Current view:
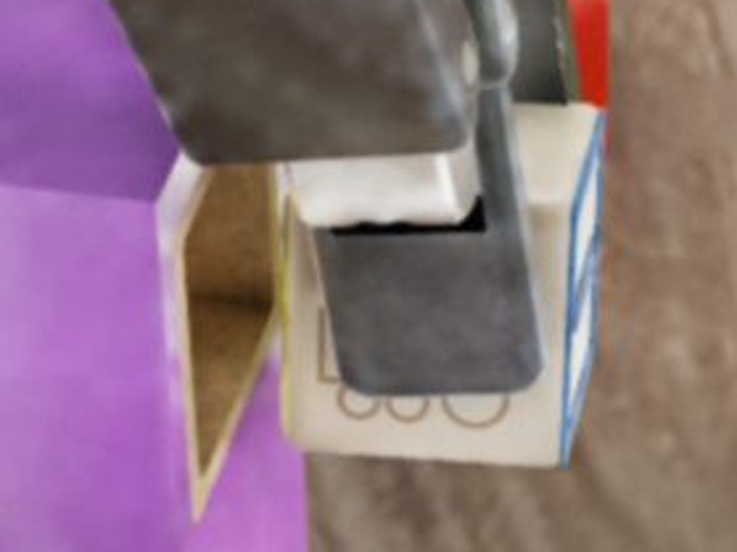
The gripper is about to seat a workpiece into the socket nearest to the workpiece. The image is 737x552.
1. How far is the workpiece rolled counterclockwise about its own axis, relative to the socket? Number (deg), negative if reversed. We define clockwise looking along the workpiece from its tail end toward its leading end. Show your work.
Across its leading end, its midline runs from (303, 395) to (306, 135)
Matched to the socket, that would run from (309, 378) to (300, 151)
So it's rolled about 14° clockwise
So: -14

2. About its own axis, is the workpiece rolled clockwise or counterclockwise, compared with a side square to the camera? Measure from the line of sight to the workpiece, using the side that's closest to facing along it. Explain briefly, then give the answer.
Across its leading end, its midline runs from (303, 395) to (306, 135)
Square to the camera, that would run from (293, 408) to (316, 127)
So it's rolled about 23° counterclockwise
So: counterclockwise

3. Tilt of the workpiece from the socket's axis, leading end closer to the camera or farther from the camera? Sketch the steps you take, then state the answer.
If it were straight, the workpiece would be seen about 77° from end-on
It's seen about 81° from end-on
Its tail end leans 81 - 77 = 4° farther from the camera, so its leading end points closer to the camera
So: closer

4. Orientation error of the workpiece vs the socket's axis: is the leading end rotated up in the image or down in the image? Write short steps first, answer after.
Leading end at (305, 267)
30 mm back along its center line: (581, 289)
If it were straight, that would be at (578, 300)
The difference has a component of 11.2 px up in the image
At about 9.38 px/mm, that's 11.2 / 9.38 = 1.2 mm
Its tail end leans asin(1.2 / 30) = 2° that way, so its leading end points down in the image
So: down

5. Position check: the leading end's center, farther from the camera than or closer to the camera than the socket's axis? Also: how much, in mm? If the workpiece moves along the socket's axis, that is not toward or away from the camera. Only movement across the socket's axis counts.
18.6 mm farther

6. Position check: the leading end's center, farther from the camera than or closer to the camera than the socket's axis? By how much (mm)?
18.6 mm farther
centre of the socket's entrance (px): (231, 275)
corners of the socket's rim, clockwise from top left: (261, 67), (275, 310), (200, 486), (181, 236)
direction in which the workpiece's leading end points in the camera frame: [-0.98, -0.08, 0.20]
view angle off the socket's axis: 76°
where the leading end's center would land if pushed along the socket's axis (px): (273, 264)
